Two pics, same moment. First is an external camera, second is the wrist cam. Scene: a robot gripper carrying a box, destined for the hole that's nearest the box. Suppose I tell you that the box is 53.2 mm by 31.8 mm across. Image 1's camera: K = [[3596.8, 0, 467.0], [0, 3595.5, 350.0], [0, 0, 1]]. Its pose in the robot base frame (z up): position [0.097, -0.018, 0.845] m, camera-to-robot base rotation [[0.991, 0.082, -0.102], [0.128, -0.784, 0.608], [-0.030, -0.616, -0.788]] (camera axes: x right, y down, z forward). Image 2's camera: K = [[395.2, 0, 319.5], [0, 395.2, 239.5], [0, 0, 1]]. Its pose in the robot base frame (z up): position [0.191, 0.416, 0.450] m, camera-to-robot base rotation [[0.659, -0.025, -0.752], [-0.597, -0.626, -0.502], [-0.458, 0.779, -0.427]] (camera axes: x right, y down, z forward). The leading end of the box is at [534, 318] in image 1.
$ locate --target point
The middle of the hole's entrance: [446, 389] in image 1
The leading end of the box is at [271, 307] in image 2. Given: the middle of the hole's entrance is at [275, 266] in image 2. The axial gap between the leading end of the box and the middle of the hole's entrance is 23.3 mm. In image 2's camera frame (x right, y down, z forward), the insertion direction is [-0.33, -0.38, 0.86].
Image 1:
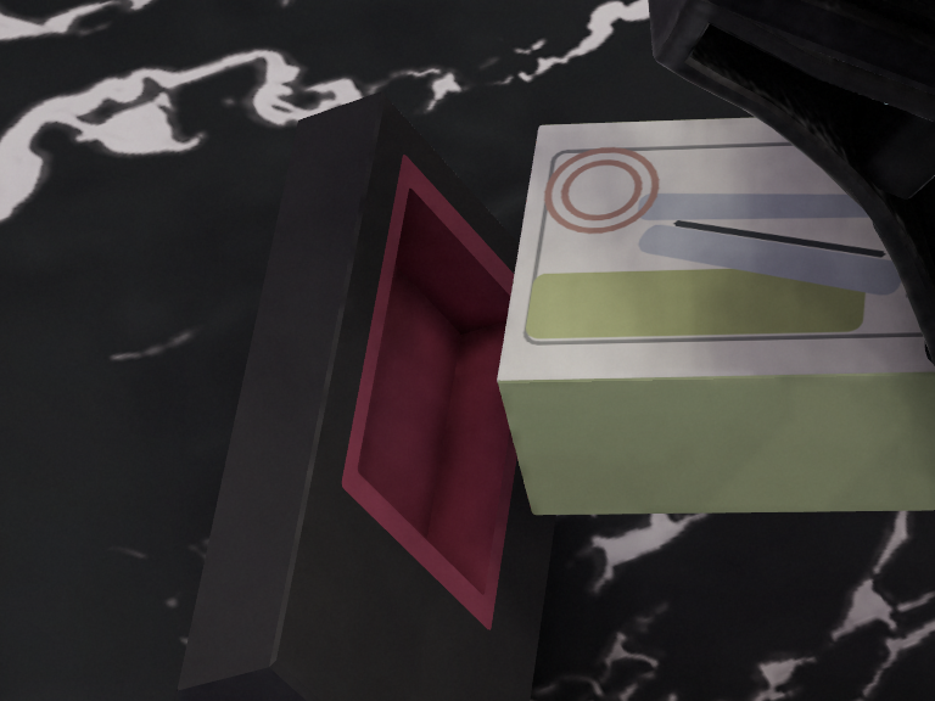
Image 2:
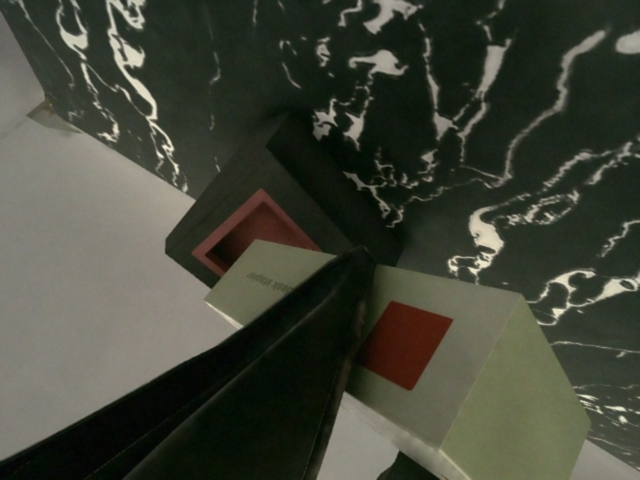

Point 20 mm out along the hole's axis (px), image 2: [286, 286]
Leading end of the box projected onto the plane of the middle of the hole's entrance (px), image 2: [261, 281]
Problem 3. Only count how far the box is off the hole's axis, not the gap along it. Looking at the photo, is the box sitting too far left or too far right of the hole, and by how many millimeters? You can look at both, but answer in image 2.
Too far left, 9.4 mm
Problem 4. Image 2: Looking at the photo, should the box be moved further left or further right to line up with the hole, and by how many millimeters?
Further right, 9.4 mm
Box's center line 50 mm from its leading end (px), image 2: [344, 342]
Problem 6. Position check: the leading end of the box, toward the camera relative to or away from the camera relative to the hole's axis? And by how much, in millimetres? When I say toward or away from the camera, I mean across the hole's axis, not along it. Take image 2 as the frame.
Away, 4.1 mm
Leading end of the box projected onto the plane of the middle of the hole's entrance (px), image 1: [410, 355]
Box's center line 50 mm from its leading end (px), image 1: [858, 310]
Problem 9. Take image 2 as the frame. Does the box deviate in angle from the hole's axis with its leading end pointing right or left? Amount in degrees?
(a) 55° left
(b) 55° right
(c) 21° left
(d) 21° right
c
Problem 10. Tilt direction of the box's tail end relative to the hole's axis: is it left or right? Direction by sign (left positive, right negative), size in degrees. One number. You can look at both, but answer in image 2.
-21
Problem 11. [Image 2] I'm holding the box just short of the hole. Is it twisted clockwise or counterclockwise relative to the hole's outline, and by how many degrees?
Clockwise, 3 degrees.
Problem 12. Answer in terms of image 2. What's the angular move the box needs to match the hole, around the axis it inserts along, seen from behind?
3 degrees counterclockwise
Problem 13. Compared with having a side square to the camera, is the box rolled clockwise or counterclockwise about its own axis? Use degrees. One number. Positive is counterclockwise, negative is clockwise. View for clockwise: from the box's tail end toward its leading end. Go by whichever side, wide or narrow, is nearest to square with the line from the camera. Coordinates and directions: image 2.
-14
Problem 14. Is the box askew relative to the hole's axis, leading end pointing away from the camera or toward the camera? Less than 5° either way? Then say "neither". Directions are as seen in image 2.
Away
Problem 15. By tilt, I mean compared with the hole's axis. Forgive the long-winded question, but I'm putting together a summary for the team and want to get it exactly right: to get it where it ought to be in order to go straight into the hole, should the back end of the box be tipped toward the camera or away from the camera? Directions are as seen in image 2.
Away
